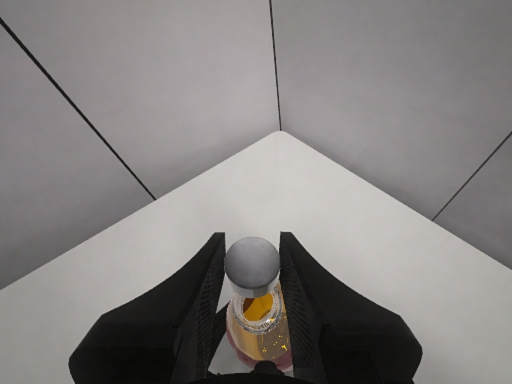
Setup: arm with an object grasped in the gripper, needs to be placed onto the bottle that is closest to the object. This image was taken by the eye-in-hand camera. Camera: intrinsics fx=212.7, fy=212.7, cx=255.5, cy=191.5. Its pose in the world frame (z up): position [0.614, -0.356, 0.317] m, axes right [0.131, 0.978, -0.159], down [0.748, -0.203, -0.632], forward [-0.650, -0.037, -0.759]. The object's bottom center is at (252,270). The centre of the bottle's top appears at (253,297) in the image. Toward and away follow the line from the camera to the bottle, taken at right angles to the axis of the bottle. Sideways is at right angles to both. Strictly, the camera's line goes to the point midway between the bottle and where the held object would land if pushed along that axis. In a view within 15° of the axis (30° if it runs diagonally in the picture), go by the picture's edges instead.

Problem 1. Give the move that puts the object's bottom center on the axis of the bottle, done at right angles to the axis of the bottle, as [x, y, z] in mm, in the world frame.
[12.1, -2.3, 0.0]
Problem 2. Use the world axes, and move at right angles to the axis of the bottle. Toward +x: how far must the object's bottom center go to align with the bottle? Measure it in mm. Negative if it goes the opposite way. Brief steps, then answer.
Move to the right ≈ -6.8 mm, along [-0.39, 0.92, 0.00]
Move further from the camera ≈ -10.3 mm, along [-0.92, -0.39, 0.00]
x: -6.8 × -0.39 + -10.3 × -0.92 = 12.1 mm
Final answer: 12.1
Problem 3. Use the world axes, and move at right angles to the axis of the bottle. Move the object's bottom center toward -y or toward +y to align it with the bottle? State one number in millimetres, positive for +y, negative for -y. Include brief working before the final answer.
Move to the right ≈ -6.8 mm, along [-0.39, 0.92, 0.00]
Move further from the camera ≈ -10.3 mm, along [-0.92, -0.39, 0.00]
y: -6.8 × 0.92 + -10.3 × -0.39 = -2.2 mm
Final answer: -2.2
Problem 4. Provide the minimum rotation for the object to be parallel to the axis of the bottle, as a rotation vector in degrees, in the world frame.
[9, 6, 0]
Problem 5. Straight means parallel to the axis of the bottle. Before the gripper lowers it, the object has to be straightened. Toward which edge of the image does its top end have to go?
Left
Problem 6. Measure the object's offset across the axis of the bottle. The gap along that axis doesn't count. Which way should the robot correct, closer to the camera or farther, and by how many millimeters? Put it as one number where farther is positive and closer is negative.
-10.3 mm
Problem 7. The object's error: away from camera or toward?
Away from the camera.
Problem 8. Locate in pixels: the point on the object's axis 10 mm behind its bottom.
(252,261)
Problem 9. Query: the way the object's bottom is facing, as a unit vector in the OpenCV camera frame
[0.01, 0.73, 0.69]
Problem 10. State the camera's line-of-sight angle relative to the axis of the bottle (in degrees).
16°
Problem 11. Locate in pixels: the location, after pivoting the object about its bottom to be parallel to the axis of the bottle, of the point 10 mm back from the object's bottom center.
(249,264)
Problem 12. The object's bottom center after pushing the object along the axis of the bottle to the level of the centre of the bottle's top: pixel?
(255,275)
